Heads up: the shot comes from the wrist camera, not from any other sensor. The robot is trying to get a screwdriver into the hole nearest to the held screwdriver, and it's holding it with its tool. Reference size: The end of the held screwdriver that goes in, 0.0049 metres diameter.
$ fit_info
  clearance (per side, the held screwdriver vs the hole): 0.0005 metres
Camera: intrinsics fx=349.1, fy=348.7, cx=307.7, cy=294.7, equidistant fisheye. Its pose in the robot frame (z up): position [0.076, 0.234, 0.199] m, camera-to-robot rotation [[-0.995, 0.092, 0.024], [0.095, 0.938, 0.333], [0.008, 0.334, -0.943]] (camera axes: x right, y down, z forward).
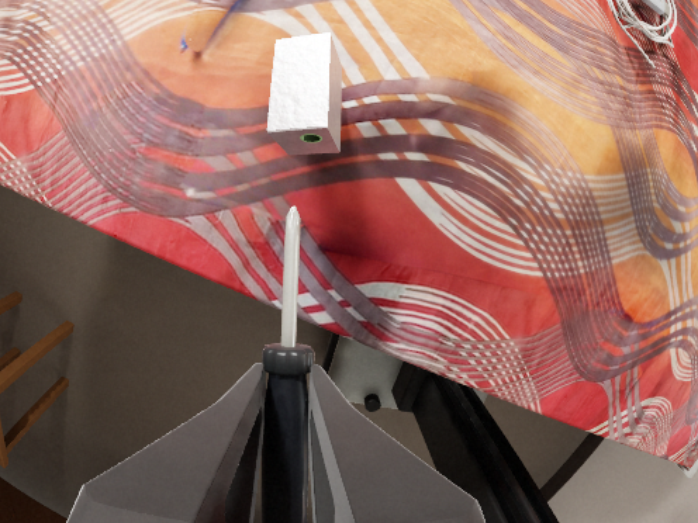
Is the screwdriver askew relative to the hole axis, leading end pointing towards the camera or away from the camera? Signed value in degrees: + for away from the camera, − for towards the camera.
0
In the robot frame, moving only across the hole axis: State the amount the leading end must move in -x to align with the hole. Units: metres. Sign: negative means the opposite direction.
0.0046
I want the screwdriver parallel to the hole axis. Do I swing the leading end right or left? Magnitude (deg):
0°
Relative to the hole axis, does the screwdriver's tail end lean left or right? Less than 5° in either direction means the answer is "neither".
neither
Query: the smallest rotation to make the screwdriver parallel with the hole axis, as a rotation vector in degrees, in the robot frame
[0, 0, 0]
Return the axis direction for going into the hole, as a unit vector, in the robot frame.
[-0.14, -0.94, -0.30]
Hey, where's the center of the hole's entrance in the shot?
(311, 138)
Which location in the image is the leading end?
(293, 206)
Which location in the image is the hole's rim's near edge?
(311, 134)
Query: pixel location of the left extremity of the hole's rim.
(302, 137)
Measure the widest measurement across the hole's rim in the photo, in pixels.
18
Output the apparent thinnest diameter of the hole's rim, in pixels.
7
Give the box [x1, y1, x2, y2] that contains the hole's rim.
[302, 134, 320, 141]
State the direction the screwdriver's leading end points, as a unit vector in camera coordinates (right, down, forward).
[0.04, -1.00, -0.04]
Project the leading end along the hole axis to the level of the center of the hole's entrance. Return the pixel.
(297, 141)
